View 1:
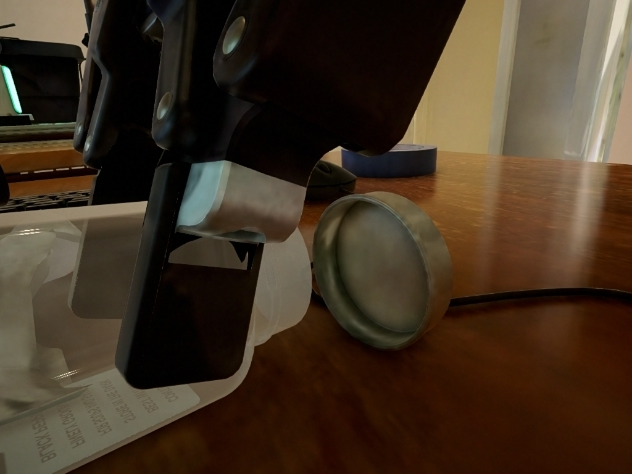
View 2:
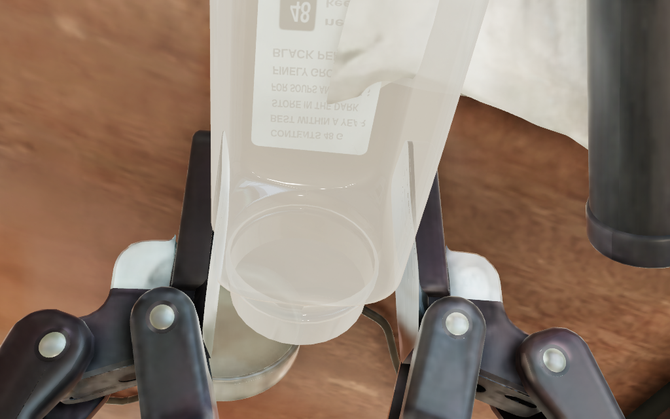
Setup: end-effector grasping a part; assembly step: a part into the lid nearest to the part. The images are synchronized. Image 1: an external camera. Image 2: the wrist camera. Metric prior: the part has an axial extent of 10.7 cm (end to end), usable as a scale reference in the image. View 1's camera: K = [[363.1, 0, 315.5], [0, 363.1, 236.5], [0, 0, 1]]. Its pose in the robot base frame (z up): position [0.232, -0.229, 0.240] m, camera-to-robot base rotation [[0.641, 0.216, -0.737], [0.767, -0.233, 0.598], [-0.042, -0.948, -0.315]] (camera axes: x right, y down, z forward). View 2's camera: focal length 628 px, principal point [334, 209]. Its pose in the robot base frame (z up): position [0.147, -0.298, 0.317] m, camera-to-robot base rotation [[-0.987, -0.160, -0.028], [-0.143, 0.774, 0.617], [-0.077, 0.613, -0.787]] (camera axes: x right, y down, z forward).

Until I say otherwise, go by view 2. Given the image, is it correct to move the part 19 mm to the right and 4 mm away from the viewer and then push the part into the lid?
Not yet. That move goes the wrong way. Tilt the part's rear end 4.1° away from the viewer, pivoting on its leading end. Shift the part 19 mm to the left and 4 mm away from the viewer. Then push it straight in.
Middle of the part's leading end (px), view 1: [272, 265]
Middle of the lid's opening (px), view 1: [362, 274]
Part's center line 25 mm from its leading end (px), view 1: [188, 286]
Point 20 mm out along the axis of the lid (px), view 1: [307, 297]
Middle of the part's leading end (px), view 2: [298, 288]
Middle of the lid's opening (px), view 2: [227, 314]
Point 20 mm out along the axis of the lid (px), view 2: [229, 264]
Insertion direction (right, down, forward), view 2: [-0.14, 0.77, 0.62]
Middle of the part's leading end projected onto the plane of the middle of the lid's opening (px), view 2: [292, 330]
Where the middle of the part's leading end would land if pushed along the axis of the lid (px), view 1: [318, 251]
